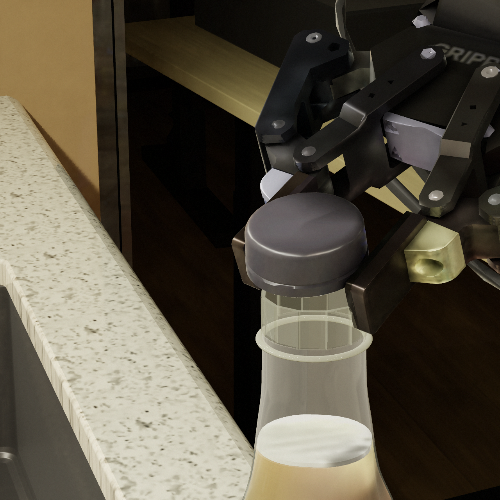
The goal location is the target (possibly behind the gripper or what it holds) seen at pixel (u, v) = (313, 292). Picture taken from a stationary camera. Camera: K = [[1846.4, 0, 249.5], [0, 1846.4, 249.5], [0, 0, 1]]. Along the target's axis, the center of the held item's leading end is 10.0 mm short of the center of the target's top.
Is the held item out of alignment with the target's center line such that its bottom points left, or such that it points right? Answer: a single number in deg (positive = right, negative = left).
4

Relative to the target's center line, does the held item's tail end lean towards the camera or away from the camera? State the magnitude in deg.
14 degrees towards

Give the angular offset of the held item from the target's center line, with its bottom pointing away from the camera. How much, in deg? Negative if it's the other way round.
14

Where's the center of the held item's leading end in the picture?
(307, 262)

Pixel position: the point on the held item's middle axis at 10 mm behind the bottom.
(305, 236)

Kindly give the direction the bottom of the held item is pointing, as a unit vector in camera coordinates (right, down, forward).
[0.09, 0.84, 0.54]

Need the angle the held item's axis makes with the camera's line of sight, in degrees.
57

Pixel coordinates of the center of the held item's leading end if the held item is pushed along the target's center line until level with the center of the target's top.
(307, 291)

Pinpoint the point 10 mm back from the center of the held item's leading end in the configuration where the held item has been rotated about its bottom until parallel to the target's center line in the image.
(307, 233)

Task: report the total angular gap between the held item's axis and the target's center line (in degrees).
14
